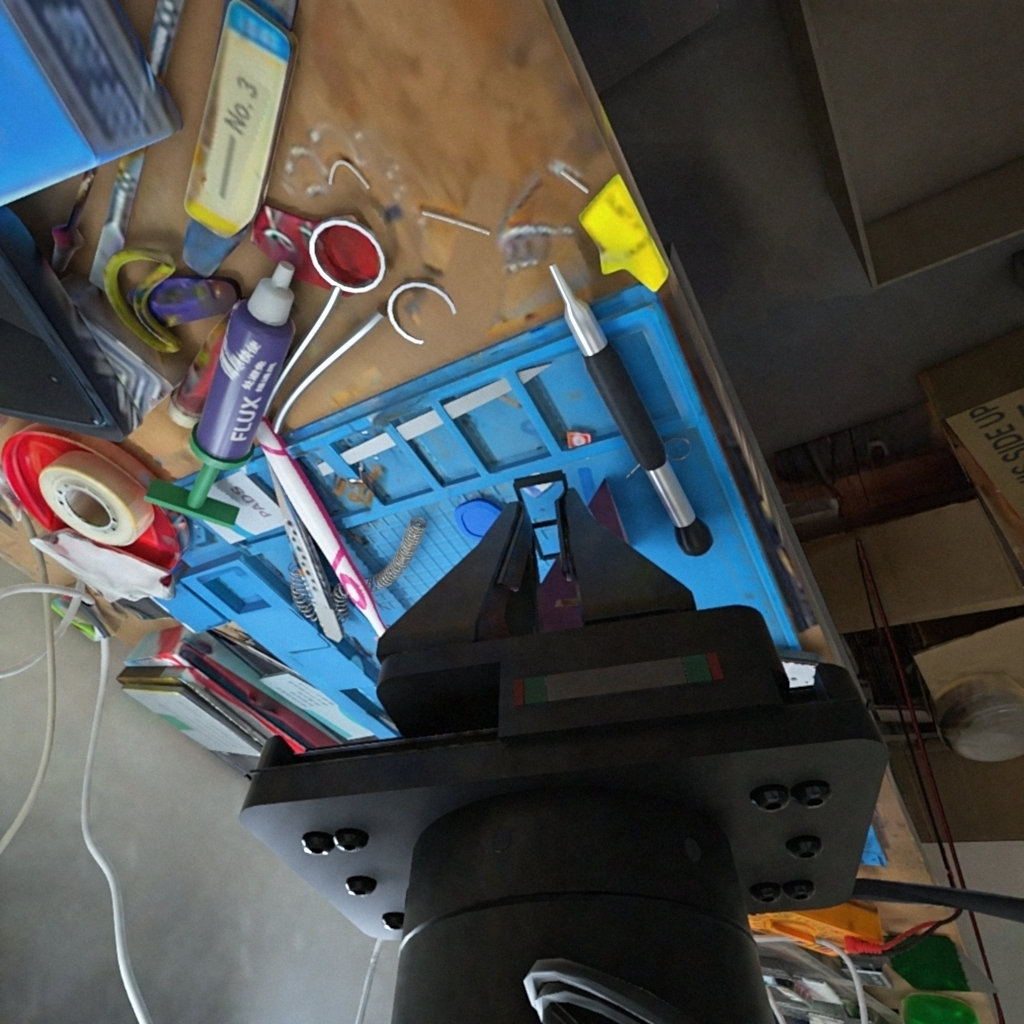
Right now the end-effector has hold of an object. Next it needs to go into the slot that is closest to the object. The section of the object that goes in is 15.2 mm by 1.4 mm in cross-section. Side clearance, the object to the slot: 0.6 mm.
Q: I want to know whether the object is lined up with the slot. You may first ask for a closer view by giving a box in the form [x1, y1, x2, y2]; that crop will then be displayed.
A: [450, 410, 680, 640]
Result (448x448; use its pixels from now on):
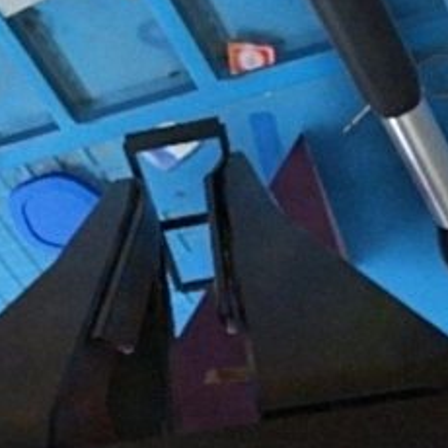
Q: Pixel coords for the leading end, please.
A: (217, 285)
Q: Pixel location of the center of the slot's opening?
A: (258, 373)
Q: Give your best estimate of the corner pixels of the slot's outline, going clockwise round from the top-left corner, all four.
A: (215, 370), (304, 363), (303, 375), (212, 382)
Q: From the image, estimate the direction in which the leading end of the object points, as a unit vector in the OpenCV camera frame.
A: [0.25, 0.76, 0.59]
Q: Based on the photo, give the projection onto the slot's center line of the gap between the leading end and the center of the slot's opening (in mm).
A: 18.1 mm
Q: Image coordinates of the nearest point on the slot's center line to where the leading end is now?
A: (224, 302)
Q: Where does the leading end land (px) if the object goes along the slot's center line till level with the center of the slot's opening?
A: (251, 355)
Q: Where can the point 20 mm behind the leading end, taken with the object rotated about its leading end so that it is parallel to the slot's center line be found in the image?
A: (176, 198)
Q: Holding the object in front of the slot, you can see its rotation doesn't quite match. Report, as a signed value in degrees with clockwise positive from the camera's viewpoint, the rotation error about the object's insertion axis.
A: -12 degrees
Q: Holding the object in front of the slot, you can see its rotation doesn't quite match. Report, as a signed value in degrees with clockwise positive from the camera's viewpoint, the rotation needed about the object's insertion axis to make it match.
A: +12 degrees
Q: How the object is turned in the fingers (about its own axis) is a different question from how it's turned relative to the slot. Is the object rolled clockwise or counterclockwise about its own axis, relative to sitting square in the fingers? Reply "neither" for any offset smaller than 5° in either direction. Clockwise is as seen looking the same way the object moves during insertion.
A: neither
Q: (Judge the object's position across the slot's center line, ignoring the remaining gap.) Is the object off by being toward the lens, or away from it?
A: Away from the lens, 4.5 mm.
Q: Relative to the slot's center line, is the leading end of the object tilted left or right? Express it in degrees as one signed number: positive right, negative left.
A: -7
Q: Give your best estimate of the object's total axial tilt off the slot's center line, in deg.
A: 7°
